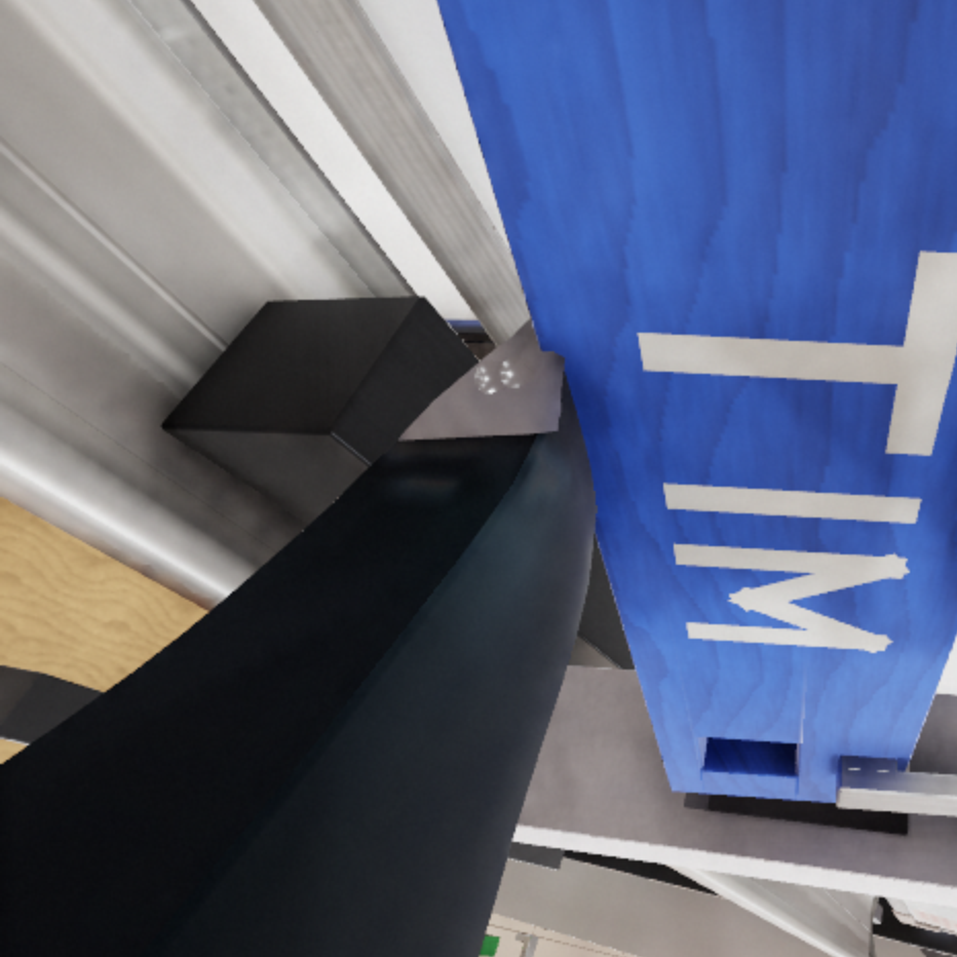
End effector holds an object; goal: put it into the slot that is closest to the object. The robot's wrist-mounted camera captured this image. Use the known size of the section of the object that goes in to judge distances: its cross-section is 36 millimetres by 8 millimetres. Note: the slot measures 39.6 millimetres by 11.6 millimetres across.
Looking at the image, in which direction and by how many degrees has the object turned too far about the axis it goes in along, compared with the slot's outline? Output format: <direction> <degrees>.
counterclockwise 5.0
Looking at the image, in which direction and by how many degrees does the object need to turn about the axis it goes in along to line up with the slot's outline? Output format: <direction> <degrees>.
clockwise 5.0
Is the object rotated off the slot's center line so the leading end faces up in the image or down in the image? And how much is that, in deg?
5.6 degrees down
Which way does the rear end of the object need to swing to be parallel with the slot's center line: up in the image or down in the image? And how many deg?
5.6 degrees down
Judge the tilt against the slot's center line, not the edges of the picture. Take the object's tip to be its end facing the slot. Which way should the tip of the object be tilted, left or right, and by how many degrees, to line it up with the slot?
Right, 13.5 degrees
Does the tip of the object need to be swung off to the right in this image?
Yes.
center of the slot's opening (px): (795, 782)
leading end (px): (782, 772)
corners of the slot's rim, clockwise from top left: (697, 736), (909, 757), (907, 835), (683, 807)
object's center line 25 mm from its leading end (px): (784, 712)
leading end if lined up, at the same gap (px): (783, 771)
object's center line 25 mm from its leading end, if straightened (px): (743, 732)
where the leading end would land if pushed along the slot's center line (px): (794, 784)
